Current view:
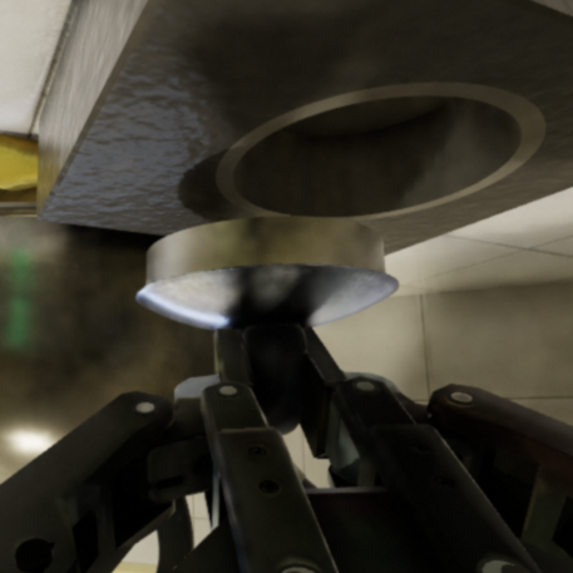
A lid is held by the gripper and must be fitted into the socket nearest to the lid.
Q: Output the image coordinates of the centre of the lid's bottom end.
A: [260, 254]
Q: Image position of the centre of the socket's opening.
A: [365, 170]
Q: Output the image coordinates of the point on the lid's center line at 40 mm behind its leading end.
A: [265, 389]
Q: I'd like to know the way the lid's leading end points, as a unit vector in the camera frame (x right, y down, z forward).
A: [-0.01, -0.99, 0.13]
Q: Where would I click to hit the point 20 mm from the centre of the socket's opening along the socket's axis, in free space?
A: [369, 237]
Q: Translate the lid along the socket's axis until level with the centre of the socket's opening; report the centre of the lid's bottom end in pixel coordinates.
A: [258, 184]
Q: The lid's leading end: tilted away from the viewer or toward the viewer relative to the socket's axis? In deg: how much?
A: Toward, 1°
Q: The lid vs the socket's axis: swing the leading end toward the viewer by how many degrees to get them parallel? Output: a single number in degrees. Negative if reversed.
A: -1
